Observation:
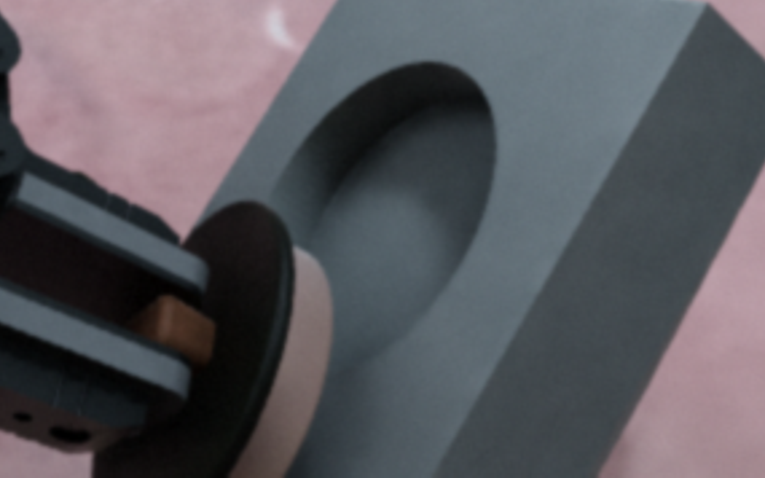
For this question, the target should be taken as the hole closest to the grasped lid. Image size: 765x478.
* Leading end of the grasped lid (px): [247, 387]
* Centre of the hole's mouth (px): [361, 208]
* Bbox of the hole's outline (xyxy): [247, 61, 496, 375]
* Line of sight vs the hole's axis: 55.2°
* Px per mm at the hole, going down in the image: 5.2
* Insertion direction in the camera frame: [0.71, 0.52, 0.48]
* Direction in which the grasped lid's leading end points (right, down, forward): [0.80, 0.46, 0.39]
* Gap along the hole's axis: 7.0 mm
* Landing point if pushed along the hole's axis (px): [276, 402]
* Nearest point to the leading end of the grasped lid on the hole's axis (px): [335, 191]

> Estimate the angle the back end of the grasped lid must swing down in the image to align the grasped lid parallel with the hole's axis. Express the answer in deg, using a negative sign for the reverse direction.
-4.2

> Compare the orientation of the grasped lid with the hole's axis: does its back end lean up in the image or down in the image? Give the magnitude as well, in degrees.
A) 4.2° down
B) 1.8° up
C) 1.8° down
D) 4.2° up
A

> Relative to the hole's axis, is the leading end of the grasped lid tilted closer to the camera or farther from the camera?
Closer

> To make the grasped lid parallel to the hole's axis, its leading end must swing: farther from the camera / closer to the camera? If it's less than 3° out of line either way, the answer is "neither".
Farther

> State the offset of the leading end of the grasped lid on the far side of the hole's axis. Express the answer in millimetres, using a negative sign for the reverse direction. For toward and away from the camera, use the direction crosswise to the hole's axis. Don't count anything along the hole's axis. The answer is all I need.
-5.5
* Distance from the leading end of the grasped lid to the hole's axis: 38.6 mm
